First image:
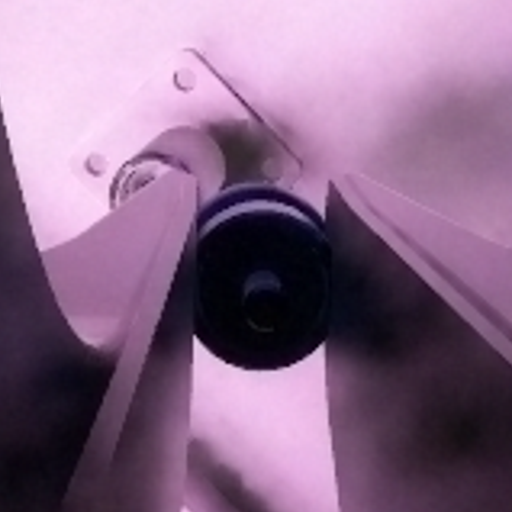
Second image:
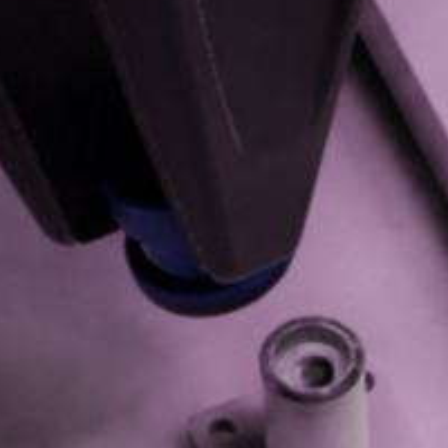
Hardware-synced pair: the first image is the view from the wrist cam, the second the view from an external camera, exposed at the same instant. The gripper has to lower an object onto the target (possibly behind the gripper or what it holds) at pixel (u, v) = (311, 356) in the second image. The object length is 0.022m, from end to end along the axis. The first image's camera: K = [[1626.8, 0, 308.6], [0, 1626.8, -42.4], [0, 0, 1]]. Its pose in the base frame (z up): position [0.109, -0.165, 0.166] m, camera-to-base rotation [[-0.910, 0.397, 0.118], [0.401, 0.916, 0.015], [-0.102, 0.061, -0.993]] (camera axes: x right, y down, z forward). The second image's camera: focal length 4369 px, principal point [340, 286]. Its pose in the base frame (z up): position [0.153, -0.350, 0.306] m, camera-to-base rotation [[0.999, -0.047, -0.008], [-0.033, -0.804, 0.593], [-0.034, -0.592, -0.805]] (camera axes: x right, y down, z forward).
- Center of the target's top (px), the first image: [153, 199]
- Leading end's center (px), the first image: [255, 260]
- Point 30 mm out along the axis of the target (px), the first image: [70, 287]
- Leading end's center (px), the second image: [215, 250]
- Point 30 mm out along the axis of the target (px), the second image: [295, 121]
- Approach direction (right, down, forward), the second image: [0.03, 0.59, 0.81]
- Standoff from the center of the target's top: 4 mm
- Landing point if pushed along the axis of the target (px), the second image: [218, 281]
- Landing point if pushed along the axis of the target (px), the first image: [262, 249]

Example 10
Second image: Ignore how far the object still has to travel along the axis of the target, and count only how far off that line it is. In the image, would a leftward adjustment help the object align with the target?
No

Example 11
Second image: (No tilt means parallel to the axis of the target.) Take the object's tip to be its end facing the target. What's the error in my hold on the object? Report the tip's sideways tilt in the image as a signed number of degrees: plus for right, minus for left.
11°

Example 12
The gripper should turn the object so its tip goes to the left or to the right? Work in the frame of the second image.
So the tip goes to the left.

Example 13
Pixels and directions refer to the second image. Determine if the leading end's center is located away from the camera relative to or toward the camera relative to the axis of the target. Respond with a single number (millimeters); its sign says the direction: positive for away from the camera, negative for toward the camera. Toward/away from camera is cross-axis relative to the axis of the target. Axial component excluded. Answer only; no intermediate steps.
8

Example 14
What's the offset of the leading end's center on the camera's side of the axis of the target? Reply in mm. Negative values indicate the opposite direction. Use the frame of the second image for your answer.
-8
